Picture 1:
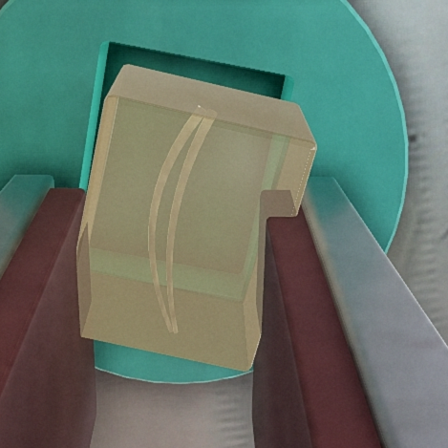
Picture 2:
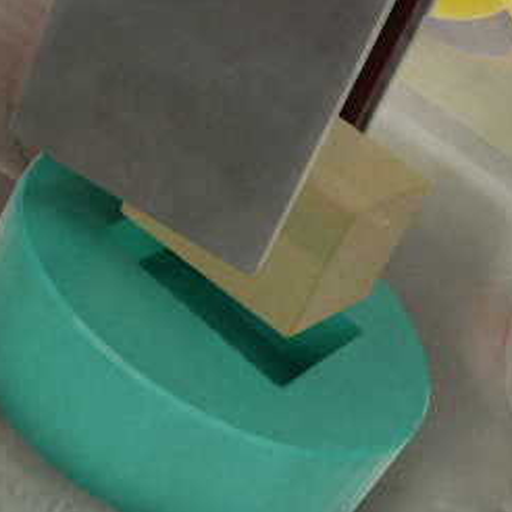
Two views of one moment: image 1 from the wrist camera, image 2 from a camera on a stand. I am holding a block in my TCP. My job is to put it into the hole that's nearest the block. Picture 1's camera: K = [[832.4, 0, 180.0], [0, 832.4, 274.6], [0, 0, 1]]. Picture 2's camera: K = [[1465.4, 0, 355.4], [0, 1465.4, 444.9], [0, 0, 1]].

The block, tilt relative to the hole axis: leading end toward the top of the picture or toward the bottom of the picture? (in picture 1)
up

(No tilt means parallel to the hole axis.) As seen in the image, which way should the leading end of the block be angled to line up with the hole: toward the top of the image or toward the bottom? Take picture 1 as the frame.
bottom

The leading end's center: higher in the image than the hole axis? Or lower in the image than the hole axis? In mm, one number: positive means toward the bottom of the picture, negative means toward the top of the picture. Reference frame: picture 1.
0.6

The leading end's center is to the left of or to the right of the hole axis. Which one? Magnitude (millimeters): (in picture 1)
1.0 mm right

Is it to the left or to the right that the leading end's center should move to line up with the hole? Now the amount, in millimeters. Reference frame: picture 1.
1.0 mm left

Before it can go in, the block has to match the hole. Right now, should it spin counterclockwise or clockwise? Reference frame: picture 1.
counterclockwise
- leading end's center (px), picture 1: (187, 189)
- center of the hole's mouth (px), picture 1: (177, 176)
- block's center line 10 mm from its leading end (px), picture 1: (184, 226)
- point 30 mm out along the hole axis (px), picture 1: (165, 268)
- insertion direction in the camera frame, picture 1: [0.02, -0.31, 0.95]
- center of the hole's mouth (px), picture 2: (237, 283)
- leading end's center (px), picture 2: (246, 256)
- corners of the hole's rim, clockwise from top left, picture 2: (98, 229), (200, 190), (364, 332), (280, 388)
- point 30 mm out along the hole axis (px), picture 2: (400, 32)
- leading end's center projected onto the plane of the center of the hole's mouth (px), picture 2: (229, 283)
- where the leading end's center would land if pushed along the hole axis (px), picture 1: (187, 181)
